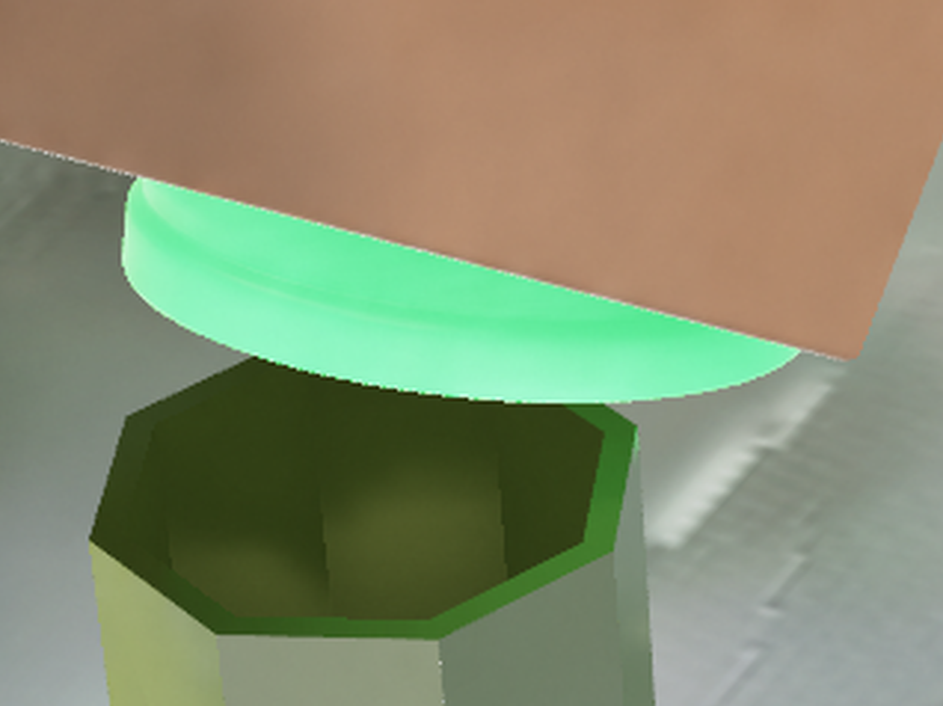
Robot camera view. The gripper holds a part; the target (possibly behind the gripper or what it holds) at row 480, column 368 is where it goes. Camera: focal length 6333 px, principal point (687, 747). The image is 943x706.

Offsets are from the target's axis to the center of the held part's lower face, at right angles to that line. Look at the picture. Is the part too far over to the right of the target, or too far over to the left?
right
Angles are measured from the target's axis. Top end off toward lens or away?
away
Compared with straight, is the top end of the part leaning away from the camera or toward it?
Away
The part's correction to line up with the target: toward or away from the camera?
Toward
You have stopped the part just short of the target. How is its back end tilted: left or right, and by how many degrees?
Right, 10°
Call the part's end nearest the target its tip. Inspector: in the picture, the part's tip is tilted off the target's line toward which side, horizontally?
Left
